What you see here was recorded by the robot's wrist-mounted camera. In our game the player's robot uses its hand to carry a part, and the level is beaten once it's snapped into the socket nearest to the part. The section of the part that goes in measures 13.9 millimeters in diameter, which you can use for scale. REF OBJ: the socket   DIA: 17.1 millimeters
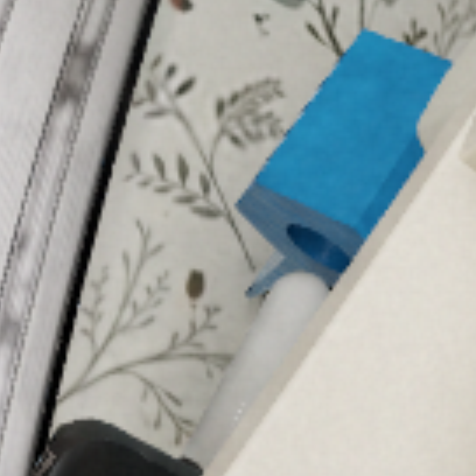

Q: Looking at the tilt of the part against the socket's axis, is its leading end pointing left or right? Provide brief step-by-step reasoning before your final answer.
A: Leading end at (314, 276)
30 mm back along its center line: (249, 401)
If it were straight, that would be at (235, 396)
The difference has a component of 14.0 px right
At about 5.03 px/mm, that's 14.0 / 5.03 = 2.8 mm
Its back end leans asin(2.8 / 30) = 5° that way, so its leading end points left
So: left
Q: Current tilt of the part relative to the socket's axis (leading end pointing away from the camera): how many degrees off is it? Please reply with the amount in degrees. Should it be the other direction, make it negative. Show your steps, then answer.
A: If it were straight, the part would be seen about 74° from end-on
It's seen about 68° from end-on
Its back end leans 74 - 68 = 6° towards the camera, so its leading end points away from the camera
So: 6
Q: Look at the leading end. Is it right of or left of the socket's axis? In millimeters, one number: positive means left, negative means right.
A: -1.9
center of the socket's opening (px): (320, 249)
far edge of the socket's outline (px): (314, 259)
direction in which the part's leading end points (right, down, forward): [0.43, -0.82, 0.36]
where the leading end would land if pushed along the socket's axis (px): (326, 256)
